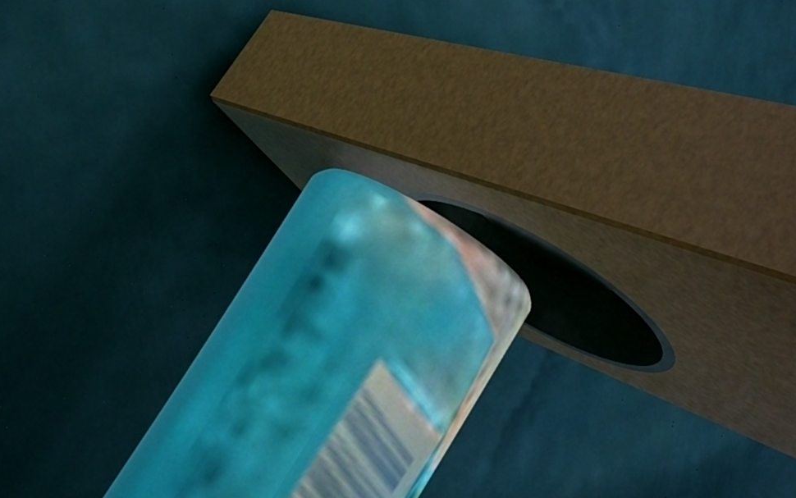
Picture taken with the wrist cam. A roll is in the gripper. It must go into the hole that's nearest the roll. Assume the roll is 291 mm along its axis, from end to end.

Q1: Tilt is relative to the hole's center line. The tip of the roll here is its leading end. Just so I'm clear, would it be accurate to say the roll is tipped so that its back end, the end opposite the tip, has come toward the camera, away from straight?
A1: No
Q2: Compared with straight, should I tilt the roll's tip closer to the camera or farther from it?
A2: Farther from the camera.
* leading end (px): (426, 234)
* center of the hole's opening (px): (526, 285)
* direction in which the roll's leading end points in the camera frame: [0.54, -0.83, 0.14]
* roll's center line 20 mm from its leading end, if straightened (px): (366, 327)
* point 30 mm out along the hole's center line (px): (438, 430)
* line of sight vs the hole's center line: 75°
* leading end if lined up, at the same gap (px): (520, 294)
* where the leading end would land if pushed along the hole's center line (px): (432, 224)
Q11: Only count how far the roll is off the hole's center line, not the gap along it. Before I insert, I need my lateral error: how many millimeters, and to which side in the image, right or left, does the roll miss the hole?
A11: 19.5 mm, left
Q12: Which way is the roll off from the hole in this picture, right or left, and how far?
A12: Left, 19.5 mm
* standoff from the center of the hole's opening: 2.0 mm
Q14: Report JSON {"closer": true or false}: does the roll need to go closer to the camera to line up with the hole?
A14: {"closer": false}
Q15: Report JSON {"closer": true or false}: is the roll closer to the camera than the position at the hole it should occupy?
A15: {"closer": true}
